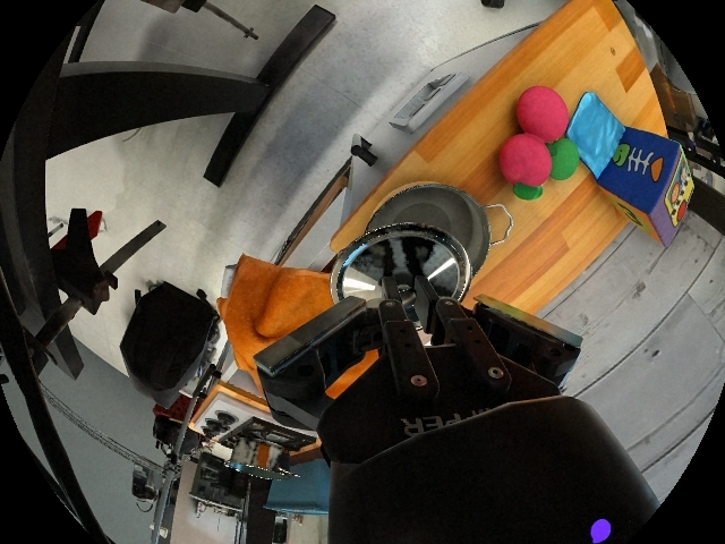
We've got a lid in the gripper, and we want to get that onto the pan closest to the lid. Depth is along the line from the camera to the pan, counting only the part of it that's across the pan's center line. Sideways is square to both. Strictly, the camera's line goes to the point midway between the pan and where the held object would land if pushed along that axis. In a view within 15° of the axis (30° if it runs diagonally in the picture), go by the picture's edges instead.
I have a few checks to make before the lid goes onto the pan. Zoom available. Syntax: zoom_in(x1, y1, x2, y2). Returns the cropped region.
zoom_in(290, 80, 610, 400)
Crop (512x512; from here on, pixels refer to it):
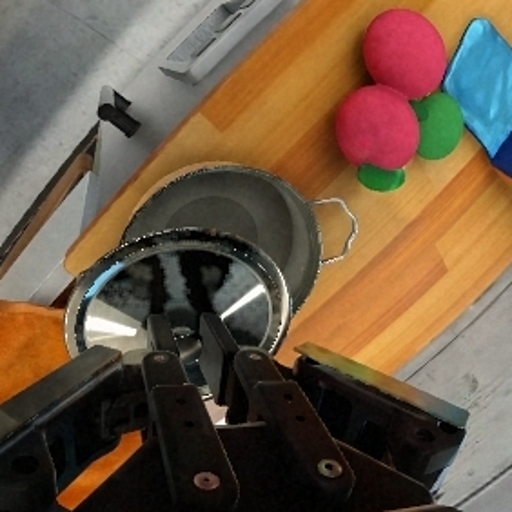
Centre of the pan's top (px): (223, 271)
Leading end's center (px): (179, 329)
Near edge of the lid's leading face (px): (140, 233)
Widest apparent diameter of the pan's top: 212 px
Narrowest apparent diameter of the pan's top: 182 px
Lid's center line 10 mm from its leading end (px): (182, 345)
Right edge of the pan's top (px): (322, 237)
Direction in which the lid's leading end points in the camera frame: [-0.01, -0.61, 0.79]
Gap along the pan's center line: 21.7 mm
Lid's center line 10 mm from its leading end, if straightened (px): (183, 344)
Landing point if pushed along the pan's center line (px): (173, 301)
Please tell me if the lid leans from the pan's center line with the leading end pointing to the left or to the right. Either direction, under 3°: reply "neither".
neither
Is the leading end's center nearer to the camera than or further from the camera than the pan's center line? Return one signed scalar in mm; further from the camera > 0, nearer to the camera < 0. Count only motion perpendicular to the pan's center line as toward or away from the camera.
6.9
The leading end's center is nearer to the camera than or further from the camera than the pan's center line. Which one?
Further
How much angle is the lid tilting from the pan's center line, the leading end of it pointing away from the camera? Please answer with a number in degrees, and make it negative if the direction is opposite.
-3.1
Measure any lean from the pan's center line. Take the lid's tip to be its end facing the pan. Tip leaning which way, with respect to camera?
Toward the camera.
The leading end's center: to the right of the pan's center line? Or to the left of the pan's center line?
Left
